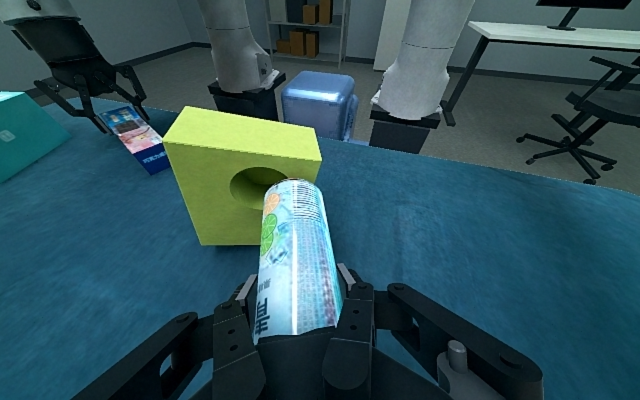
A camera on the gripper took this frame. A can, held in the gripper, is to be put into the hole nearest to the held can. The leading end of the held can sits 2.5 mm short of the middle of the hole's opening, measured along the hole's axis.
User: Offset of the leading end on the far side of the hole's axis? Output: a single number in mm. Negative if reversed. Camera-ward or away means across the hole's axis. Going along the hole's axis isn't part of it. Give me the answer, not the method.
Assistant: 5

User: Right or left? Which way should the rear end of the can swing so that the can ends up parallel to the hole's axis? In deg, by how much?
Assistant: 1 deg right

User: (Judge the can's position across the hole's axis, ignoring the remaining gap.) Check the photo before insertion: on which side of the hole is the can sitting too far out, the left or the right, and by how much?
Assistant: The right, 29 mm

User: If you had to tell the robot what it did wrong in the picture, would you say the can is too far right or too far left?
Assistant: I'd say it's too far right.

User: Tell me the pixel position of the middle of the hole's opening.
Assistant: [262, 190]

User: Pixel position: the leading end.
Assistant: [293, 196]

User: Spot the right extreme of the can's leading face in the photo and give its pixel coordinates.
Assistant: [318, 196]

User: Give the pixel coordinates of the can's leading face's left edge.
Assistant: [267, 196]

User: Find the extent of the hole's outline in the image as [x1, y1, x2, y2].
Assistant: [229, 166, 293, 209]

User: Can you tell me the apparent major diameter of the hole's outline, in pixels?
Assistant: 64

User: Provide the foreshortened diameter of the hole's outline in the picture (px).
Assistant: 43

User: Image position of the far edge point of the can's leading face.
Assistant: [292, 211]

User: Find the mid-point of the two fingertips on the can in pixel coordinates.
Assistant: [299, 282]

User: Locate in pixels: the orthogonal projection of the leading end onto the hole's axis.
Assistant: [262, 192]

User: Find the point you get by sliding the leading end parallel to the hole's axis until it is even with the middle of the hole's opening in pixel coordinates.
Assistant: [293, 194]

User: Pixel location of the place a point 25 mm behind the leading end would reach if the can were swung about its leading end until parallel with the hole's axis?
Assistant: [295, 217]
